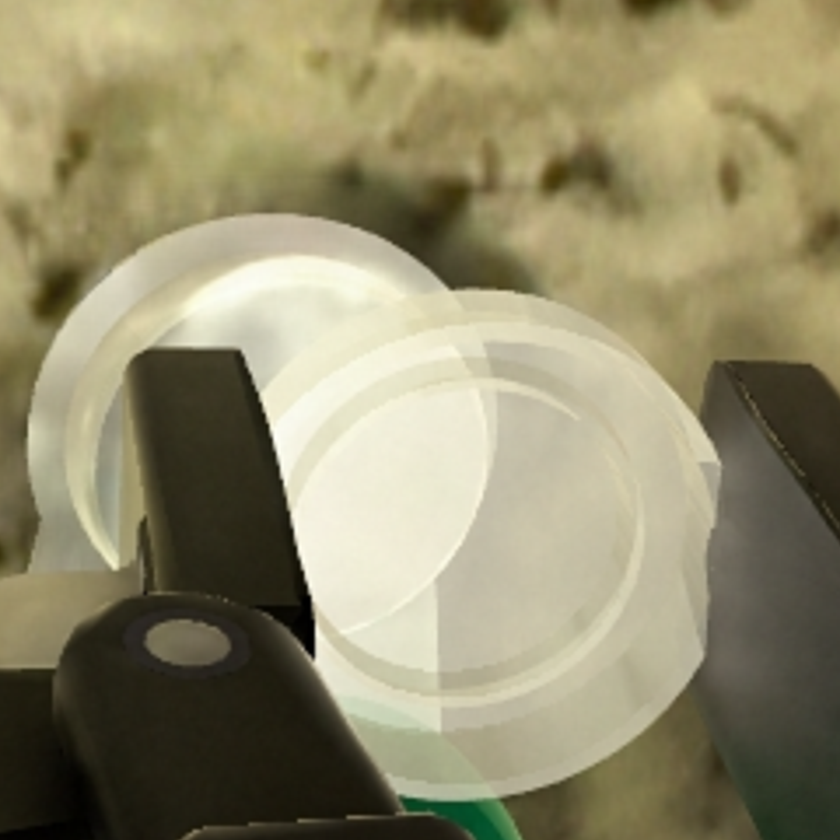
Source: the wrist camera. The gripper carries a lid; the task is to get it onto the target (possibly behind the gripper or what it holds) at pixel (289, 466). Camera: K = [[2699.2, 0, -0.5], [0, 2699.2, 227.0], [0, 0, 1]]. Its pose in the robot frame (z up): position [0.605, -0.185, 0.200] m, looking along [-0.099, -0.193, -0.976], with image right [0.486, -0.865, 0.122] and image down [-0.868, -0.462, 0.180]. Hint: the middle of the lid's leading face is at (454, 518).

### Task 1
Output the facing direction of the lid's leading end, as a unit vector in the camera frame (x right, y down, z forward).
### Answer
[-0.03, -0.33, 0.94]
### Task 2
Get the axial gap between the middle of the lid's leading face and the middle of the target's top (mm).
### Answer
6 mm
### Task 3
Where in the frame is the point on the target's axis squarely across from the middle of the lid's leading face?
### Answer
(311, 491)
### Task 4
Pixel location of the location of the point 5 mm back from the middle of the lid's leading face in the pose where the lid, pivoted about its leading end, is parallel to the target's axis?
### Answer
(477, 541)
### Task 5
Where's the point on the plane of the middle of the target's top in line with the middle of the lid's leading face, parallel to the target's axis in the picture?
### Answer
(427, 492)
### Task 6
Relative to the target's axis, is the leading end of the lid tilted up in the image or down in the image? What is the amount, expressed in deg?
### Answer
Up, 9 degrees
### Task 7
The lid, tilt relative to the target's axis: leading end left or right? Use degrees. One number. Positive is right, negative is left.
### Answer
5
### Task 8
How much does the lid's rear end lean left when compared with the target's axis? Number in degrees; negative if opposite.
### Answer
5
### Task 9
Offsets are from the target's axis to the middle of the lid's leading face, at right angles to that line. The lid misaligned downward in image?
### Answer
Yes
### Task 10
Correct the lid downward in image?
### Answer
No
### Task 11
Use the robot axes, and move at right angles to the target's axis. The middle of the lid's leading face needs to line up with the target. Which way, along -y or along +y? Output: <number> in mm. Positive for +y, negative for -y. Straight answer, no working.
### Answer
9
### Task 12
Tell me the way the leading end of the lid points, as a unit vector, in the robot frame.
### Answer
[0.18, -0.01, -0.98]
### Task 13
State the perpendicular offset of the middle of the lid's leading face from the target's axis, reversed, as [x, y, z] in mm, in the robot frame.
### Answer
[-2.7, 9.1, 0.0]
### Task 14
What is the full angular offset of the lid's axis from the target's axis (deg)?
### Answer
10 degrees
